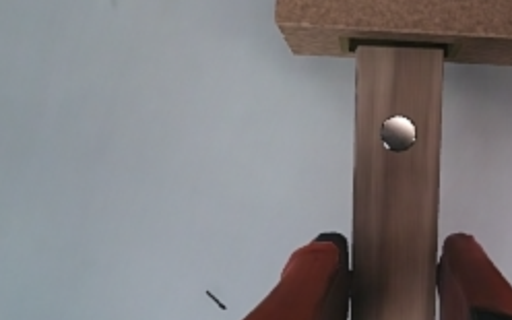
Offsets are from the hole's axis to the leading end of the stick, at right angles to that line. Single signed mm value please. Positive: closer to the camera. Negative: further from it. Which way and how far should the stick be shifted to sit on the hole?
-3
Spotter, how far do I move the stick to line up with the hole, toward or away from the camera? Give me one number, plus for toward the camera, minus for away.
-3 mm
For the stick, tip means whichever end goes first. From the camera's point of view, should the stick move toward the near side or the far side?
Toward the far side.
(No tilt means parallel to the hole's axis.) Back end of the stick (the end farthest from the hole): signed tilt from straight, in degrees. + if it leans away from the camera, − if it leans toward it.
7°
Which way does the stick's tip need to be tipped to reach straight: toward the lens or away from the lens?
Away from the lens, by 7°.
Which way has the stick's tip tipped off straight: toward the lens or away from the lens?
Toward the lens, by 7°.
